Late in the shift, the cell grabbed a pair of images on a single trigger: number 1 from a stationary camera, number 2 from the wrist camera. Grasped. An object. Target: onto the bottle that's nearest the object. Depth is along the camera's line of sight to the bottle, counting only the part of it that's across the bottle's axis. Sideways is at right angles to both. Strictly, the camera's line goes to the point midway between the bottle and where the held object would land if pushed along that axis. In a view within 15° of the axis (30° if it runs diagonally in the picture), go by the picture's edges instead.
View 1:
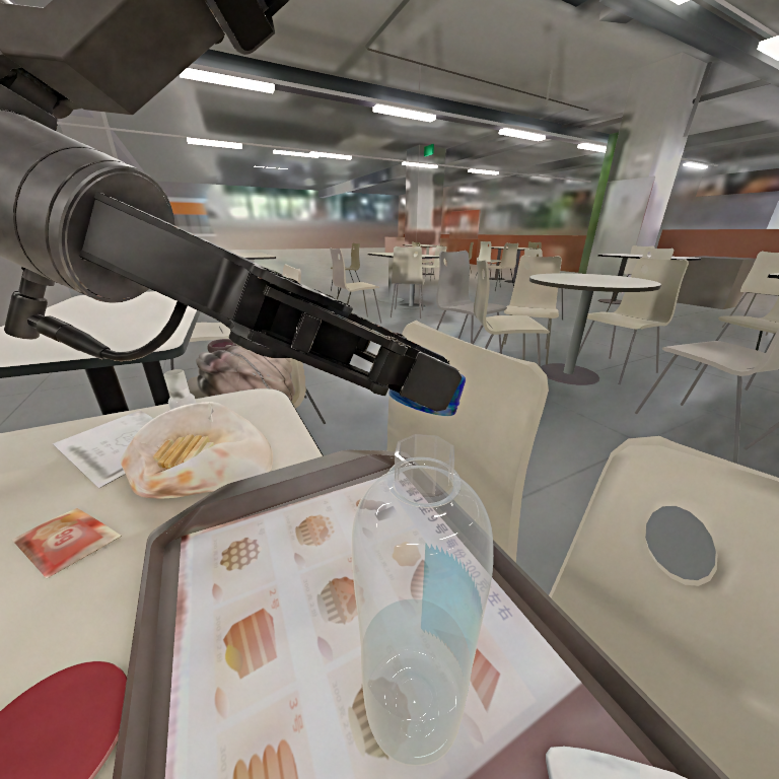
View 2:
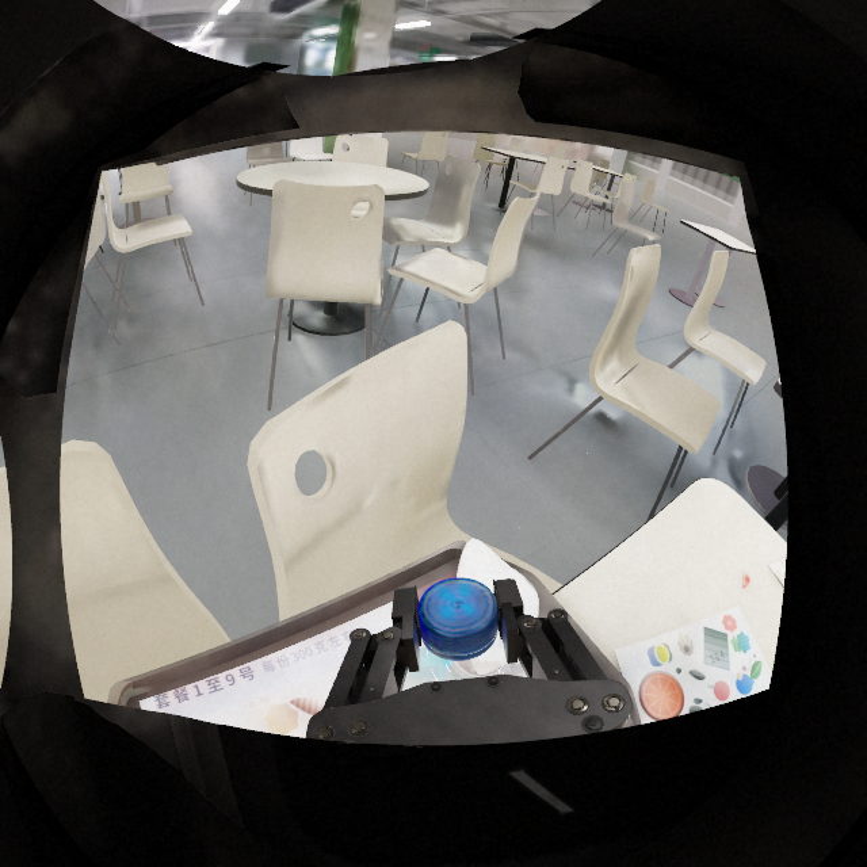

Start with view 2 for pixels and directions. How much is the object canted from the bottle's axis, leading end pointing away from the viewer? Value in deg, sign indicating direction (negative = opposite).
-5

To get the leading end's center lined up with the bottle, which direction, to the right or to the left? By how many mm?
12.7 mm right

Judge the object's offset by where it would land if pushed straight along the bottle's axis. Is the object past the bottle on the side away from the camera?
No

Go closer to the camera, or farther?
Farther.

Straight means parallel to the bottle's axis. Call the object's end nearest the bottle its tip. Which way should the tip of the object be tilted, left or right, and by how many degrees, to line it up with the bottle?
Left, 20 degrees

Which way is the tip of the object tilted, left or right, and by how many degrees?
Right, 20 degrees
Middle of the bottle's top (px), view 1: (425, 450)
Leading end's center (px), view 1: (421, 403)
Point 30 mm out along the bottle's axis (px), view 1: (428, 385)
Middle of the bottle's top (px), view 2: (489, 638)
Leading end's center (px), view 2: (459, 630)
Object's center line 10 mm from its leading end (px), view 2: (458, 615)
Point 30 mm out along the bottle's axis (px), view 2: (509, 610)
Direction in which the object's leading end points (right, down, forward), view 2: [0.08, 0.88, 0.47]
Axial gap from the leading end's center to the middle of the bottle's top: 13.8 mm
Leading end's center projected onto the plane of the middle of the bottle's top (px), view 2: (452, 641)
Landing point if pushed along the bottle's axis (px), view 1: (420, 429)
